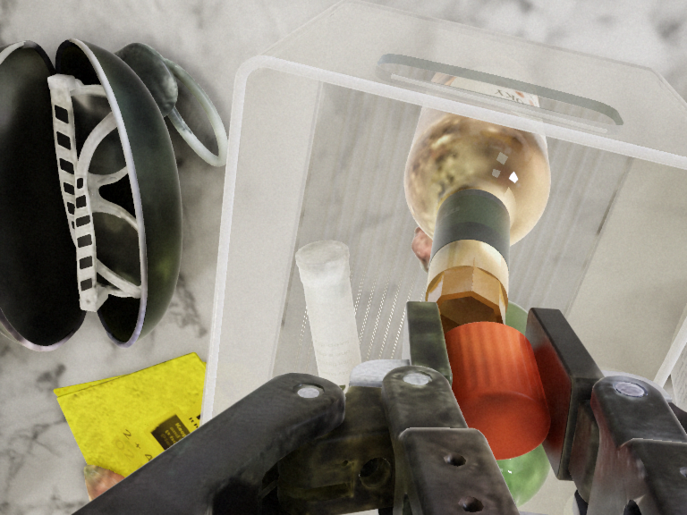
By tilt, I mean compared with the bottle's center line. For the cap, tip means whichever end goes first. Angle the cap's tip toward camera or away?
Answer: away

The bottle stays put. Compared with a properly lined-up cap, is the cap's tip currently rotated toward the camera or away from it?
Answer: The tip is rotated 10° toward the camera.

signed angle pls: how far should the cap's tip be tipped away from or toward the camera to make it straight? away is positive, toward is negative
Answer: +10°

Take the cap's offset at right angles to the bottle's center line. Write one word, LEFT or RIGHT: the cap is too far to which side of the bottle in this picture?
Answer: RIGHT

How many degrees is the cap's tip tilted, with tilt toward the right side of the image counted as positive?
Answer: -9°

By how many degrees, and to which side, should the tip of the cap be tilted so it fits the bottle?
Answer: 9° to the right

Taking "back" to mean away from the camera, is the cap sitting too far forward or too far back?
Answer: too far back

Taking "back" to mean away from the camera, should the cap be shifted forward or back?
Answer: forward

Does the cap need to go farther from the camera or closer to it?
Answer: Closer to the camera, by 2 mm.
